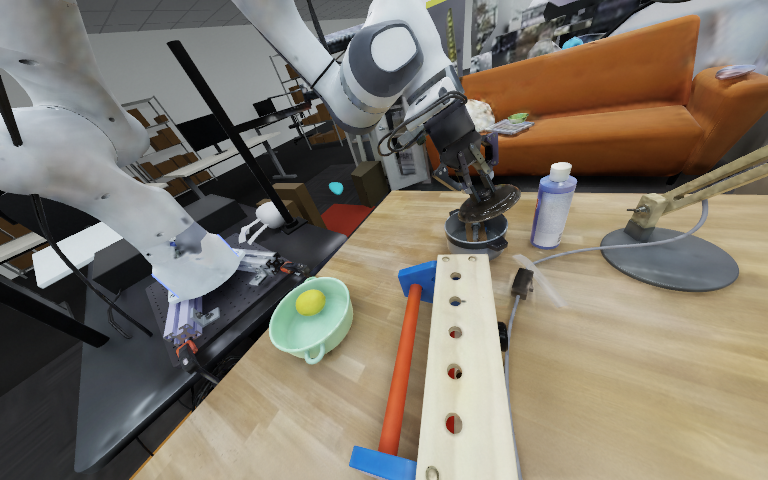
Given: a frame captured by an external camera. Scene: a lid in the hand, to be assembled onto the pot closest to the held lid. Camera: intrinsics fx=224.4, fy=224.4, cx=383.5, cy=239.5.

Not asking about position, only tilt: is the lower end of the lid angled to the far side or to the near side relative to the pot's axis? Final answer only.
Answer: Near side

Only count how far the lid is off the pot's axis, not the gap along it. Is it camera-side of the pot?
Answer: No.

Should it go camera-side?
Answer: Yes.

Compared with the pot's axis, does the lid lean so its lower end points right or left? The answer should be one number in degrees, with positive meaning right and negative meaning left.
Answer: +21.3

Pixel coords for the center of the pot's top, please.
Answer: [474, 223]

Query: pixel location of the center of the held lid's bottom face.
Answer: [487, 204]

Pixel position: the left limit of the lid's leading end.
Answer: [458, 215]

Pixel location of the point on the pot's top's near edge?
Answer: [474, 243]

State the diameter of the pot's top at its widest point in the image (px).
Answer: 64 px

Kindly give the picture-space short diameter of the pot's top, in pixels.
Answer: 36 px

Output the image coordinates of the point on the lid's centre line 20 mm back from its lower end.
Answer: [483, 196]

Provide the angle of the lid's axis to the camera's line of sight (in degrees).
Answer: 64.0°

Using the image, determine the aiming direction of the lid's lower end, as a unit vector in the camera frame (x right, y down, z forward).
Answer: [0.55, 0.76, 0.35]

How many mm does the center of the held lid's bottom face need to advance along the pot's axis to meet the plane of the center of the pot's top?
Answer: Unclear from this far: roughly 1 to 53 mm. A closer look would help.

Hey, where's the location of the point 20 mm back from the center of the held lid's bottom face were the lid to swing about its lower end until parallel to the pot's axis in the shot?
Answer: [487, 196]
